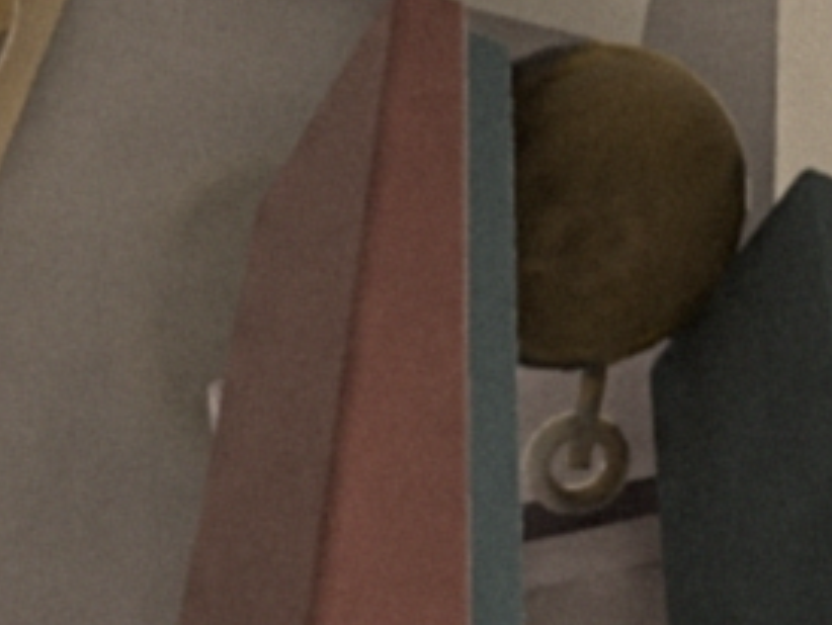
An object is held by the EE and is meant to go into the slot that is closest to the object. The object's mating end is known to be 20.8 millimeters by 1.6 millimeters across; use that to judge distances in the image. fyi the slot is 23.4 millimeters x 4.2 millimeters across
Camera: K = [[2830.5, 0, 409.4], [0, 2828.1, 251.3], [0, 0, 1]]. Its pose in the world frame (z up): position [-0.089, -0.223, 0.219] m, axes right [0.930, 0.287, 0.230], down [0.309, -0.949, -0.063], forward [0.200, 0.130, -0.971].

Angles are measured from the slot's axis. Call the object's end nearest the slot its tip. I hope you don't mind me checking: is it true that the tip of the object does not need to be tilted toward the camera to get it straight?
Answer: Yes
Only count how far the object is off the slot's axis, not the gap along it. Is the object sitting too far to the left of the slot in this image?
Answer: Yes
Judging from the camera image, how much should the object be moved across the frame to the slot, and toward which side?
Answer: 0.6 mm toward the right
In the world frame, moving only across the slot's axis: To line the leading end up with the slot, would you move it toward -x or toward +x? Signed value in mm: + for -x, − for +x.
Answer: -0.6
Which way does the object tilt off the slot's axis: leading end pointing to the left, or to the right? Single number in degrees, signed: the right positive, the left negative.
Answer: -0.9
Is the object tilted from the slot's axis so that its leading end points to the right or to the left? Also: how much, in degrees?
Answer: 0.9 degrees left
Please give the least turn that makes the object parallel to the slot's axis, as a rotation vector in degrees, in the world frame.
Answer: [6, 1, 3]
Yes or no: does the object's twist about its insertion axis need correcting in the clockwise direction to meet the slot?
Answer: No
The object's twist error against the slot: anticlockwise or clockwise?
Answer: The twist error is clockwise.
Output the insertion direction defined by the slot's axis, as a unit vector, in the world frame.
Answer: [0.40, -0.74, -0.54]
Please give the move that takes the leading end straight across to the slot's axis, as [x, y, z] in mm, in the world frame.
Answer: [0.6, 0.4, -0.1]
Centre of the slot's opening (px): [586, 509]
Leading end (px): [576, 511]
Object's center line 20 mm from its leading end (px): [580, 221]
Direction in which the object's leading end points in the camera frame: [0.01, 0.92, 0.40]
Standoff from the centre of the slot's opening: 0.2 mm
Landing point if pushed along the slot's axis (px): [576, 513]
